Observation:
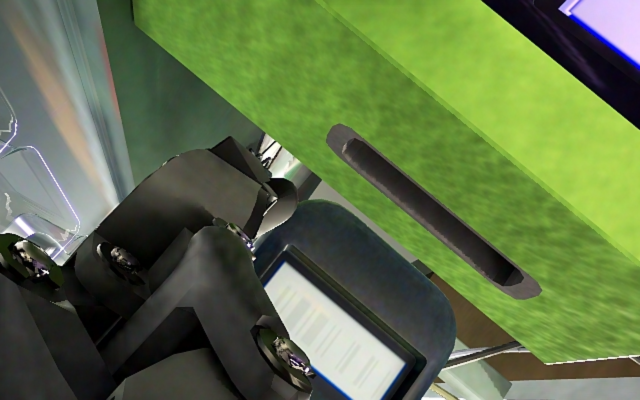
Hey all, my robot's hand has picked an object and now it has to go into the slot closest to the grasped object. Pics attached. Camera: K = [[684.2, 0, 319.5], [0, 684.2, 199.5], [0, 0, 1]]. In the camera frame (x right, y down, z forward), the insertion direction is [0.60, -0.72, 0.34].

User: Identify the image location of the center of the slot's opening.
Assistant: (430, 214)
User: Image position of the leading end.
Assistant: (391, 249)
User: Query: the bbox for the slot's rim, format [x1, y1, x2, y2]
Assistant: [338, 133, 530, 289]
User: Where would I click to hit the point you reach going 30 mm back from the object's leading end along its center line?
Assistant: (315, 349)
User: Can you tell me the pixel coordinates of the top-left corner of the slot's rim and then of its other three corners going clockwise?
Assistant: (352, 133), (530, 279), (501, 289), (338, 154)
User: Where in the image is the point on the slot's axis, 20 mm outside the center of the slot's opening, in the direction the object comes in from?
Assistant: (385, 274)
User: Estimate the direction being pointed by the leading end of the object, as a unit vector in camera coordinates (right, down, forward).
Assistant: [0.61, -0.75, 0.26]
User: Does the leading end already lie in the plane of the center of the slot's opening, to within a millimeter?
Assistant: no
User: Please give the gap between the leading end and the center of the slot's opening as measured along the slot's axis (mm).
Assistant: 15 mm
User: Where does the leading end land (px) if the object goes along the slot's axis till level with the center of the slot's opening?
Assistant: (424, 205)
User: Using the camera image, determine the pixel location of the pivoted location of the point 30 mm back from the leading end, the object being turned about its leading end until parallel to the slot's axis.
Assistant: (316, 347)
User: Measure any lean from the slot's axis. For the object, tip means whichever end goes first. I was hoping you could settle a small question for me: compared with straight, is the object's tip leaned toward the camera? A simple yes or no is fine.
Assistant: Yes
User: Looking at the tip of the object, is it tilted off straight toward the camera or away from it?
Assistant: Toward
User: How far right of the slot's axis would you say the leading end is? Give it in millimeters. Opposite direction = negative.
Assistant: -2
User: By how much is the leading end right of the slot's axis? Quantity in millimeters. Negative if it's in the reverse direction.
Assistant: -2
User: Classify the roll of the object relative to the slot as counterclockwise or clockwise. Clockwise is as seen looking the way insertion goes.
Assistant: clockwise
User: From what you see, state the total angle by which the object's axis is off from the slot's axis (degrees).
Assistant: 5°
